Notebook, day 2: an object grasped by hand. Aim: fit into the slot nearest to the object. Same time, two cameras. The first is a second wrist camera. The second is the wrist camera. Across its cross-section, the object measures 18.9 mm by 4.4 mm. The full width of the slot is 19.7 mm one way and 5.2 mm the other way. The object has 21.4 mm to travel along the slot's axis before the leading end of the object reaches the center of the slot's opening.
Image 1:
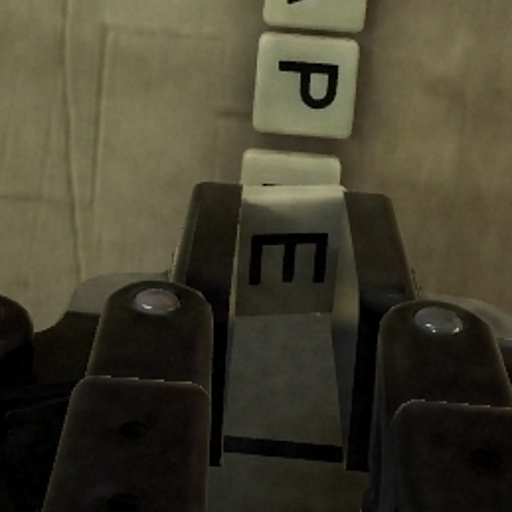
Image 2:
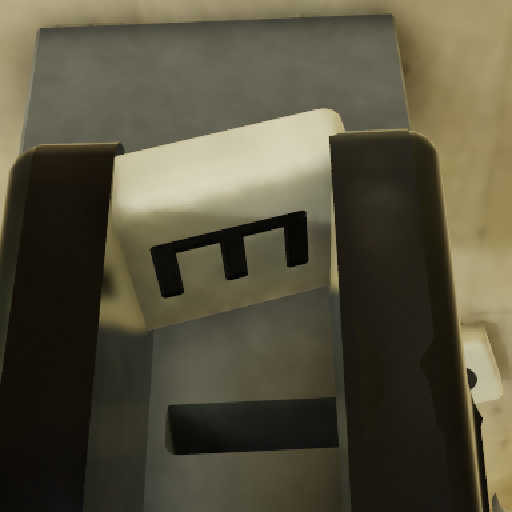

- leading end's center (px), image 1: [278, 309]
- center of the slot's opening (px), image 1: [284, 449]
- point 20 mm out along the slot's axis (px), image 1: [296, 320]
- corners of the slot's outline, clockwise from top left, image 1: [219, 434], [349, 447], [352, 464], [218, 451]
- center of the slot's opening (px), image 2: [272, 424]
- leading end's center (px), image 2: [230, 288]
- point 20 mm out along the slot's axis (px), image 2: [266, 297]
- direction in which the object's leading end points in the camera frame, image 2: [0.03, 0.56, 0.83]
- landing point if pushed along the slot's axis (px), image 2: [242, 425]
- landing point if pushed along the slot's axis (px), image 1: [266, 447]

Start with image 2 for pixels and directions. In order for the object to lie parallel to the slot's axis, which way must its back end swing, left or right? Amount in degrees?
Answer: 1° right

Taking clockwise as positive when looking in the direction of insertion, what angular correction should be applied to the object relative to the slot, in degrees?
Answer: 12°

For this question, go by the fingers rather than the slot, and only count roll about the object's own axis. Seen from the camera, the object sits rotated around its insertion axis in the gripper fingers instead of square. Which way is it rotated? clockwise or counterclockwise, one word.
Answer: counterclockwise

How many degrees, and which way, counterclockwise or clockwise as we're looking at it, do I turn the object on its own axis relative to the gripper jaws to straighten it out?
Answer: 13 degrees clockwise

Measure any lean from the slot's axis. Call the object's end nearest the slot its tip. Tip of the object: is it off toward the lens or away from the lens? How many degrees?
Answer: Away from the lens, 9°

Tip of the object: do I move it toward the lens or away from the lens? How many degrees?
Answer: Toward the lens, 9°
